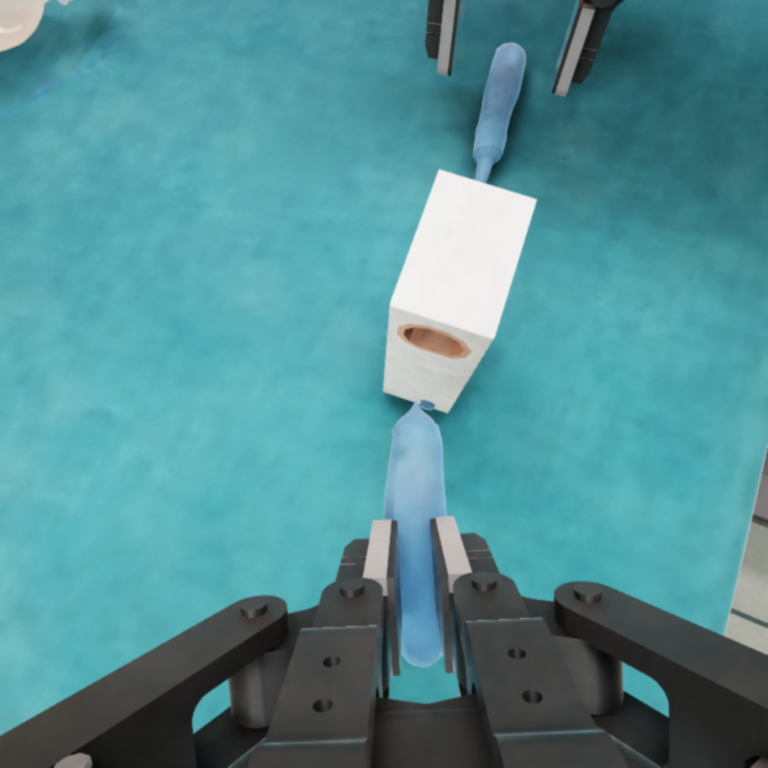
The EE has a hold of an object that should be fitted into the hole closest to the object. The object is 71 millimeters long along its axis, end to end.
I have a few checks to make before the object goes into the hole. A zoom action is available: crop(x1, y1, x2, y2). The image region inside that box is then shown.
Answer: crop(210, 240, 590, 620)
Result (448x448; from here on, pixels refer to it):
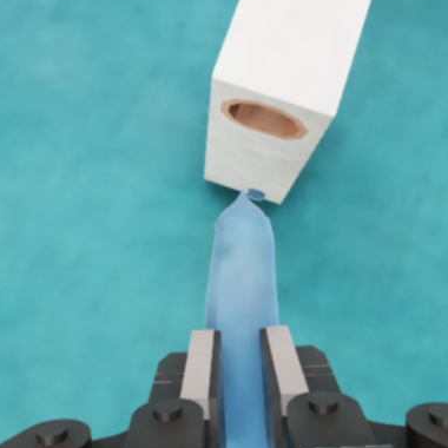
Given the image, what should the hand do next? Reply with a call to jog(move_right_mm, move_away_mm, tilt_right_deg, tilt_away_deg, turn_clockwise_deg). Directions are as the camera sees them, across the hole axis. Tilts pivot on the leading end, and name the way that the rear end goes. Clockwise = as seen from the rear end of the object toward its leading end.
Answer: jog(-0.4, -7.2, -17, 0, 0)
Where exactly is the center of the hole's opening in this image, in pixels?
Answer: (263, 120)
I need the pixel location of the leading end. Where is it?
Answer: (242, 187)
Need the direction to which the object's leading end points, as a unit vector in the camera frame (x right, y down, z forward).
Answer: [0.03, -0.96, 0.26]
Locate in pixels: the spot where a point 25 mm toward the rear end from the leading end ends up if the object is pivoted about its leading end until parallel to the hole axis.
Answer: (210, 284)
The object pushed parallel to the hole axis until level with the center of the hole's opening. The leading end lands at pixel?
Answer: (262, 130)
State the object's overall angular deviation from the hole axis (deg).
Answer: 17
